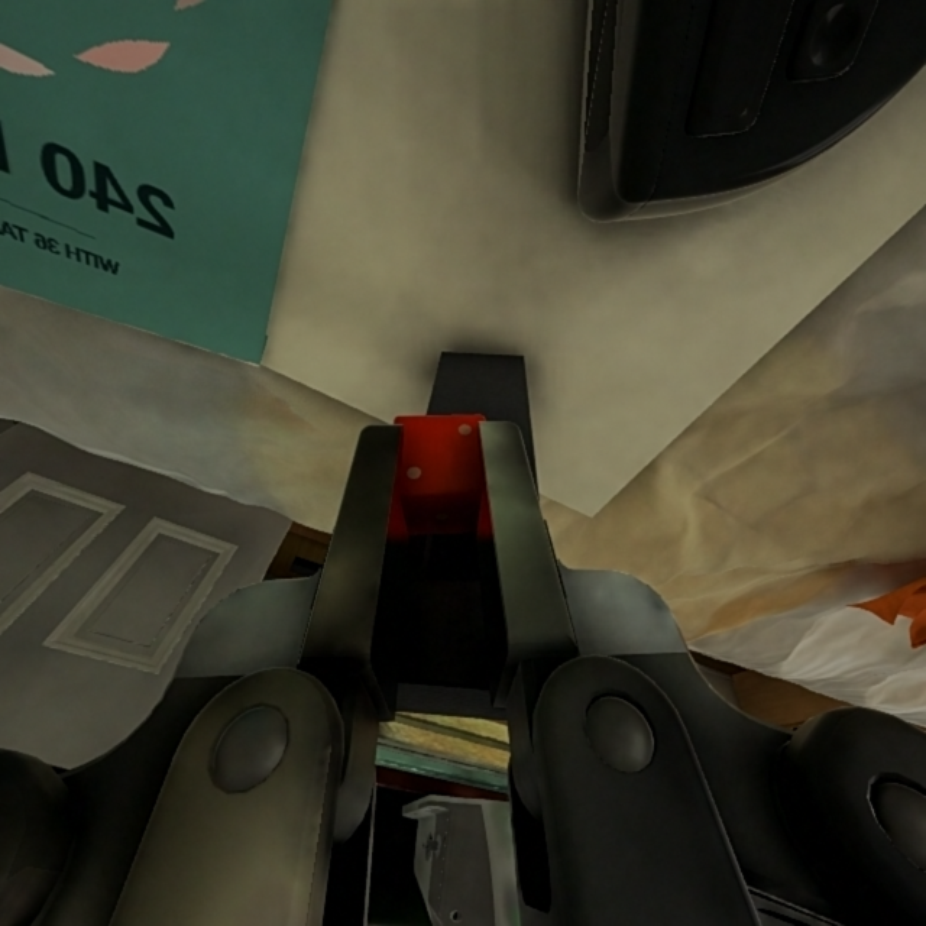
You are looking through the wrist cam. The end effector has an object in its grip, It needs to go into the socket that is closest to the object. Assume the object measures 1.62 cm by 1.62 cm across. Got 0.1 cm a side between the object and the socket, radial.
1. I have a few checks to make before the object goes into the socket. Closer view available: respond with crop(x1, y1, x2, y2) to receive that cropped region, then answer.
crop(340, 410, 600, 670)
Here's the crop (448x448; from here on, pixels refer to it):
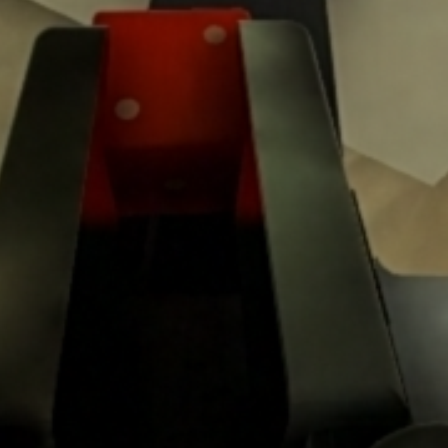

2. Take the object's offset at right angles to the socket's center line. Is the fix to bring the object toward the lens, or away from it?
Toward the lens, 3.0 mm.

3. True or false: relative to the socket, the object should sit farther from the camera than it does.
False

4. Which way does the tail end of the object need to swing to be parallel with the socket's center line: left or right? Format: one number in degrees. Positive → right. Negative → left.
-1

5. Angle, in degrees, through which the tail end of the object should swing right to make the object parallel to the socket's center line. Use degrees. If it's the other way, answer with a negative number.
-1

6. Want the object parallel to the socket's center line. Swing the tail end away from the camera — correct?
Yes

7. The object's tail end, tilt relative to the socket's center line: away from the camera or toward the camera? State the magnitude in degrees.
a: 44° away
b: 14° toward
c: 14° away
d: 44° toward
b

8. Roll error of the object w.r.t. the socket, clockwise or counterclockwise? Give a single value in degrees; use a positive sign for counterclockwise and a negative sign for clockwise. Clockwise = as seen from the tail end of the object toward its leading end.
7

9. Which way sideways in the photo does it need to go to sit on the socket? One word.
right

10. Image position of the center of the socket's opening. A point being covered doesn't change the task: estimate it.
[223, 226]

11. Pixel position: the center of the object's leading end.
[174, 151]

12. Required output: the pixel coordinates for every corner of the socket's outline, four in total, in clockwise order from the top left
[158, 165], [296, 174], [300, 299], [137, 287]

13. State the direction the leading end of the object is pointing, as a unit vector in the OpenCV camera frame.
[-0.03, 0.55, 0.83]

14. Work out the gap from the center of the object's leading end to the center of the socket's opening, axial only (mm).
9.8

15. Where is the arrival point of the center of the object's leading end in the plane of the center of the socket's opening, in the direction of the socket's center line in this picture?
[176, 205]
